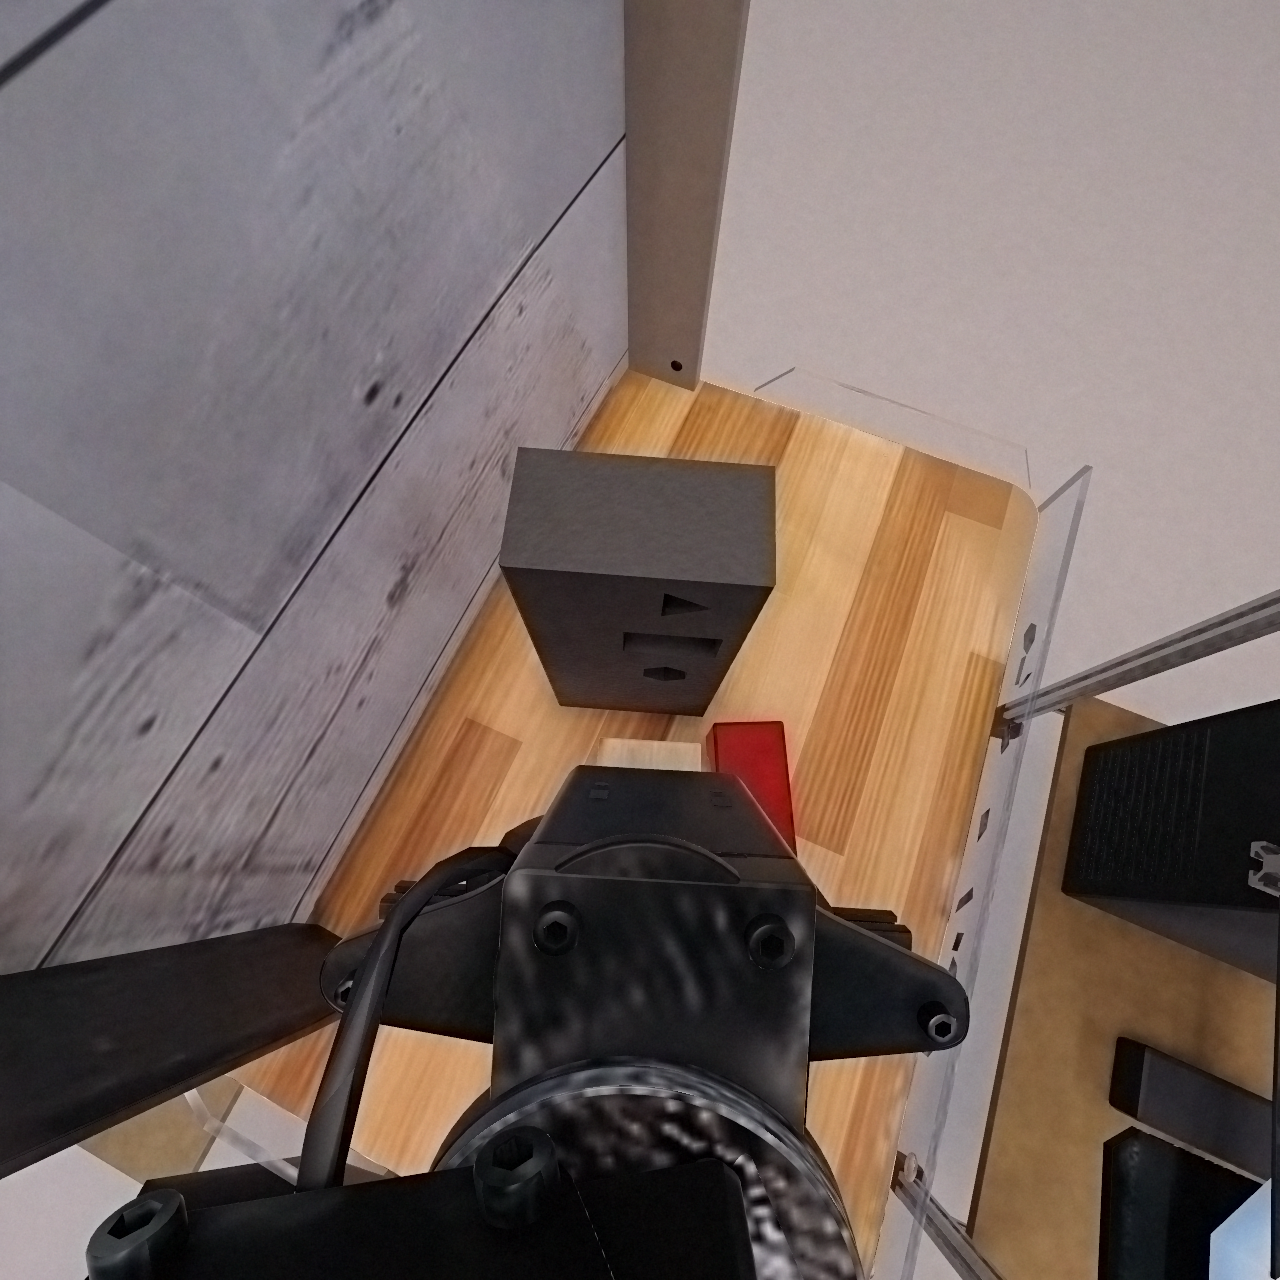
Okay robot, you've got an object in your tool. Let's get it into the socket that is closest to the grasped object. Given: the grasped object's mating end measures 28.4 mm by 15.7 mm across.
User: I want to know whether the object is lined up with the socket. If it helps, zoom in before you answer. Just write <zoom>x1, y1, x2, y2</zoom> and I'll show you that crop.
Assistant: <zoom>540, 550, 780, 790</zoom>
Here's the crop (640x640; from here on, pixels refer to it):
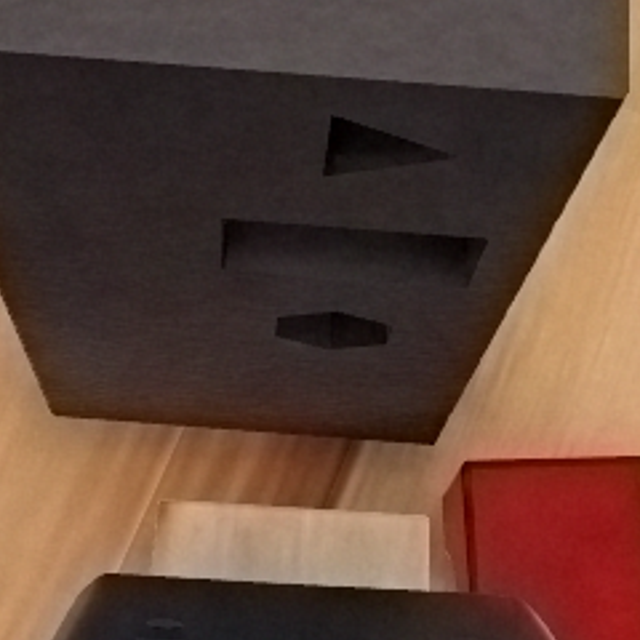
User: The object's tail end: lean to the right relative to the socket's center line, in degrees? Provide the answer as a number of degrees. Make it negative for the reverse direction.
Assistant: 1
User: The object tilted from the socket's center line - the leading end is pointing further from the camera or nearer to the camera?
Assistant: further
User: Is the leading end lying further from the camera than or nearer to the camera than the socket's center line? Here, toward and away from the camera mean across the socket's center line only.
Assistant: nearer
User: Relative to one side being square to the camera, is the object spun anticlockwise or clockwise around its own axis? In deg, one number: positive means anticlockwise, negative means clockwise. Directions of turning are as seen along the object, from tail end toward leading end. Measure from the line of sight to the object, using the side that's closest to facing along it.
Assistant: -1
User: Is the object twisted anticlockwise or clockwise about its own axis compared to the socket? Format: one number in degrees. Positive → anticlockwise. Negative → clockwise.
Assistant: 1
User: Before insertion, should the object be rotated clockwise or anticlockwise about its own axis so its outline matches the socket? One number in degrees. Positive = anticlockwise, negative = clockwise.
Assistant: -1
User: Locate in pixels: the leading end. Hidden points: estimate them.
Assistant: [290, 533]
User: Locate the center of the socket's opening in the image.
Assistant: [349, 254]
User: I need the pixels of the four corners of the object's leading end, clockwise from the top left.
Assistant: [158, 491], [428, 510], [413, 573], [162, 556]
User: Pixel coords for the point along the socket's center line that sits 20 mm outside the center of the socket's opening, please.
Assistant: [339, 416]
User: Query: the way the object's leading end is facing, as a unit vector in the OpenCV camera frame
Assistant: [0.06, -0.80, 0.60]
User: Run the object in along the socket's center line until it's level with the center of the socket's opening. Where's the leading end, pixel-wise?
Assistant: [311, 227]
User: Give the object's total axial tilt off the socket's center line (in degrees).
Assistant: 17°
